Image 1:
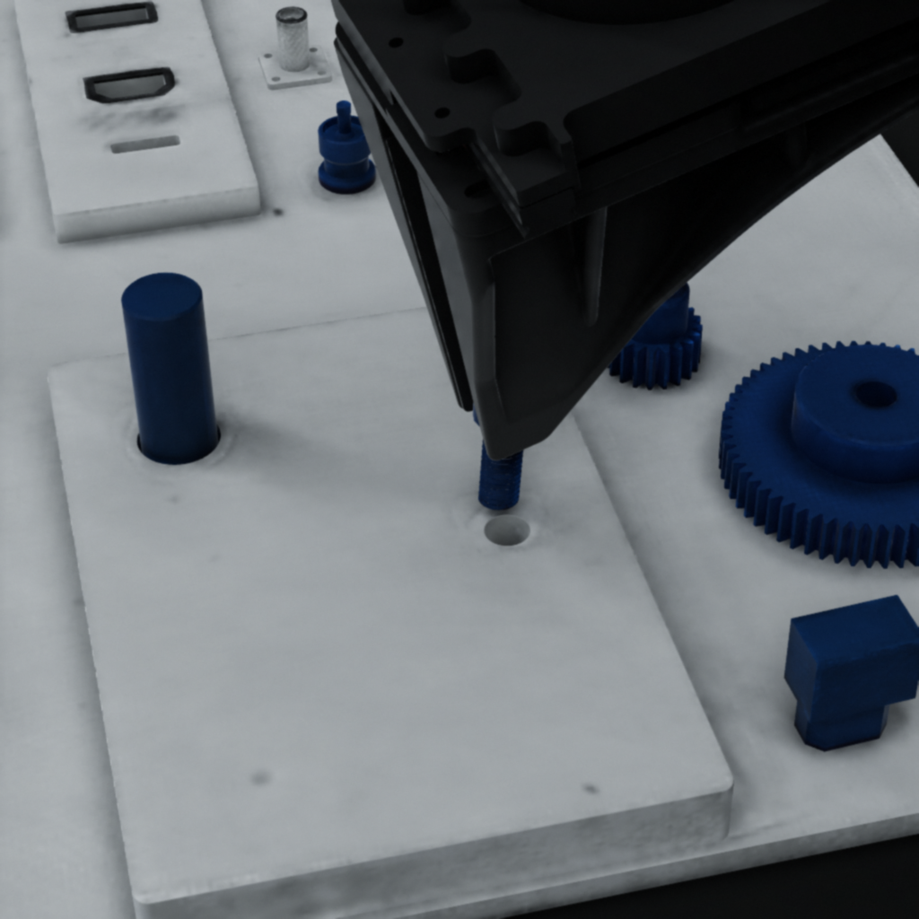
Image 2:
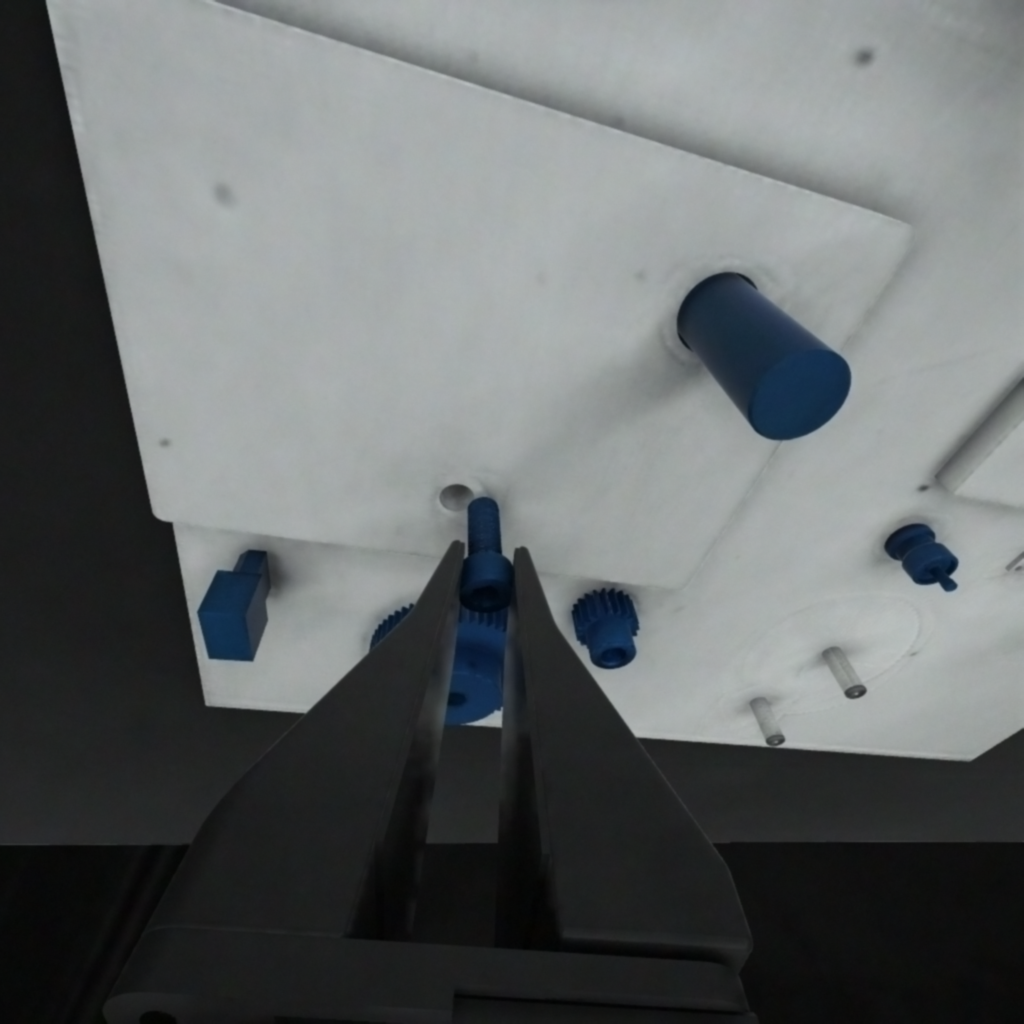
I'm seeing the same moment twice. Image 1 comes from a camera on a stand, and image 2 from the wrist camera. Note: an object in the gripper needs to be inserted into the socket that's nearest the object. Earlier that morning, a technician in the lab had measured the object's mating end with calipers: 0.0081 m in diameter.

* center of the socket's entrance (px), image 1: [507, 529]
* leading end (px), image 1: [498, 498]
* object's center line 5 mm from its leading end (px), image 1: [500, 478]
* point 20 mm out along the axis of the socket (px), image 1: [507, 452]
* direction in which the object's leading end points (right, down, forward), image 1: [-0.05, 0.78, 0.62]
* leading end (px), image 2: [483, 508]
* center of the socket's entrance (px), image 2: [457, 498]
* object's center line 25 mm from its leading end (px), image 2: [486, 585]
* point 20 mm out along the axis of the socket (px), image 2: [455, 552]
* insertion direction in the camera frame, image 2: [-0.06, -0.64, 0.77]
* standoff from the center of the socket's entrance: 2 mm
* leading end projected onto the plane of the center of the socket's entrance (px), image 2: [483, 502]
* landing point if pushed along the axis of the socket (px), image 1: [498, 507]

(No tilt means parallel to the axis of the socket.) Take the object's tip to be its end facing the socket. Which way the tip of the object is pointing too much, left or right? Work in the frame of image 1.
It points too much to the left.

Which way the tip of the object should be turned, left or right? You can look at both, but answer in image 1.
It should be turned to the right.

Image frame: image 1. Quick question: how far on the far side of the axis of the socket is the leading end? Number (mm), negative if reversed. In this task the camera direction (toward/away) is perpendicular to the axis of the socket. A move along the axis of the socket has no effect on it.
7

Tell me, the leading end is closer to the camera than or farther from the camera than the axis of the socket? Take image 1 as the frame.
farther
